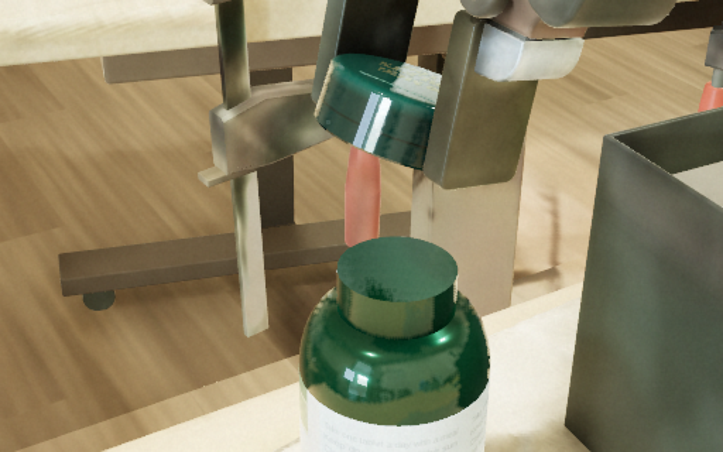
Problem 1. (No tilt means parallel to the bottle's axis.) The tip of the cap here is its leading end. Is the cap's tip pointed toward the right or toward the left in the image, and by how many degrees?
Toward the left, 16°
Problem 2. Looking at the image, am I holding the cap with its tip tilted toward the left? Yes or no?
Yes
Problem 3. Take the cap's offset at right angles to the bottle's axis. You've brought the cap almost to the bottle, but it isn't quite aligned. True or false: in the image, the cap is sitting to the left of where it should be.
True
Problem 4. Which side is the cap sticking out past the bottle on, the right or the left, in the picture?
left
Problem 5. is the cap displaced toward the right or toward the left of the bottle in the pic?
toward the left
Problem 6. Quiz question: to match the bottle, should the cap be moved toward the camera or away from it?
Away from it
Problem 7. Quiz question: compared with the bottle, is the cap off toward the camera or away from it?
Toward it
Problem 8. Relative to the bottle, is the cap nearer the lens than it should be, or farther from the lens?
Nearer
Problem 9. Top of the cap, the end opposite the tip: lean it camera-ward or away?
Camera-ward
